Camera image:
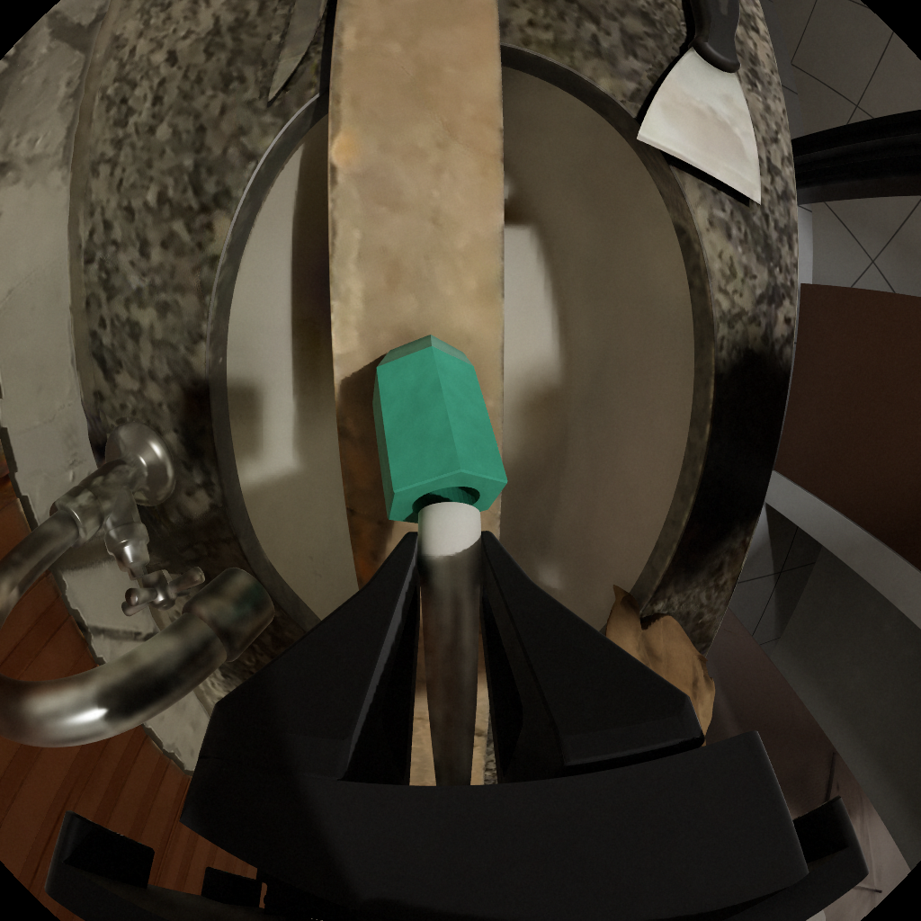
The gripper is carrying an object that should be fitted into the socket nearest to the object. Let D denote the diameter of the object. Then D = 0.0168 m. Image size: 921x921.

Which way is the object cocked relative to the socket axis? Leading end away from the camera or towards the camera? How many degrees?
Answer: 4° away

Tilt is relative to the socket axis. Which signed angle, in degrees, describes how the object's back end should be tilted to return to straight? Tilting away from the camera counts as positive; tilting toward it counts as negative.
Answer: +4°

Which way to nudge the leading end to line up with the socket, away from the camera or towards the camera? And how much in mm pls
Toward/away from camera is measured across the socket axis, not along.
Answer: 2 mm towards

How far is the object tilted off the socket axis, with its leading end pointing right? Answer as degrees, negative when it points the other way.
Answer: 10
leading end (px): x=449, y=515
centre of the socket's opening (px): x=446, y=502
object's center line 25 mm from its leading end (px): x=450, y=606
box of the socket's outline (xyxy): [411, 486, 479, 516]
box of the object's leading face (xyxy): [418, 501, 480, 527]
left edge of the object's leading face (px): x=418, y=516
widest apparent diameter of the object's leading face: 62 px
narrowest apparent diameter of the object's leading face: 26 px
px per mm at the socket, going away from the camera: 1.4
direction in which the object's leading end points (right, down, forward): [-0.02, -0.85, 0.53]
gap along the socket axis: 3 mm
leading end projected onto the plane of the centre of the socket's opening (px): x=447, y=505
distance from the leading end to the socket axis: 2 mm
